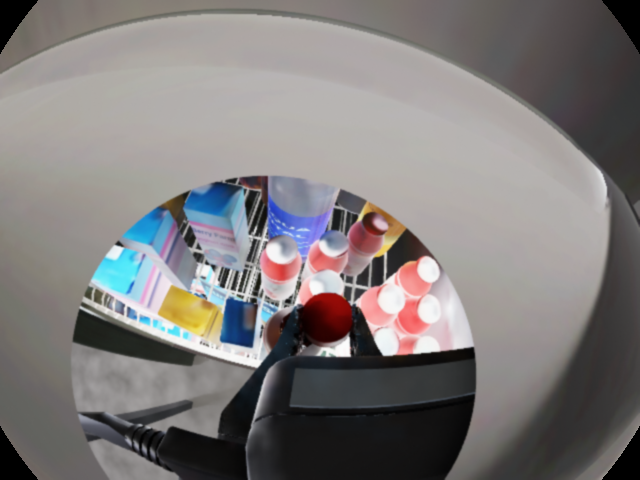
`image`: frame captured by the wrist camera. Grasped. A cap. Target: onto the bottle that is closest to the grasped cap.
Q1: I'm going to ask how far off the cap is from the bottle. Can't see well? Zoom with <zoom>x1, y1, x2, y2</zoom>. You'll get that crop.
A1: <zoom>250, 250, 410, 410</zoom>
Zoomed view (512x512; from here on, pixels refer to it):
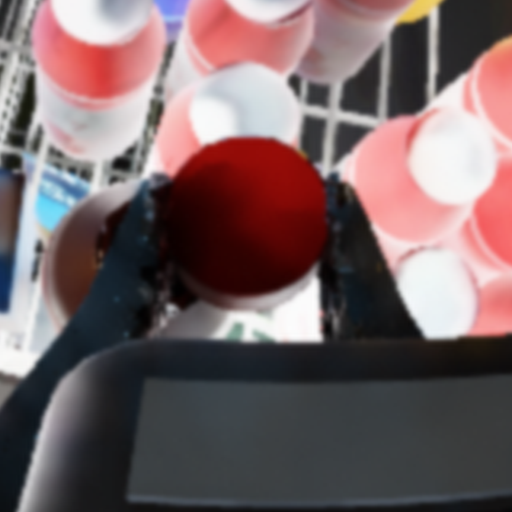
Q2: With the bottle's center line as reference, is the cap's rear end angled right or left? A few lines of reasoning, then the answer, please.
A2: Leading end at [246, 231]
10 mm back along its center line: [247, 220]
If it were straight, that would be at [258, 220]
The difference has a component of 10.4 px left
At about 5.59 px/mm, that's 10.4 / 5.59 = 1.9 mm
Its rear end leans asin(1.9 / 10) = 11° that way, so its leading end points right
Answer: Left
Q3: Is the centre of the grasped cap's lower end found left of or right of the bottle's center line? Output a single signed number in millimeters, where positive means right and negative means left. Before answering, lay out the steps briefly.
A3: Leading end at [246, 231], bottle at [160, 246]
Gap along the axis ≈ 13.5 mm
Pushed straight on, it lands at [233, 244]
Its miss has a component of 73.1 px right
Scale that way ≈ 4.95 px/mm
Offset = 73.1 / 4.95 = 14.8 mm
Answer: 14.8
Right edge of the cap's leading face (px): [329, 229]
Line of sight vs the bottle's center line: 12°
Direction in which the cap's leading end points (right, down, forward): [0.01, 0.50, 0.87]
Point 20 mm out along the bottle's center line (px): [171, 226]
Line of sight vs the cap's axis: 11°
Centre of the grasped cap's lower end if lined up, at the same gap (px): [167, 233]
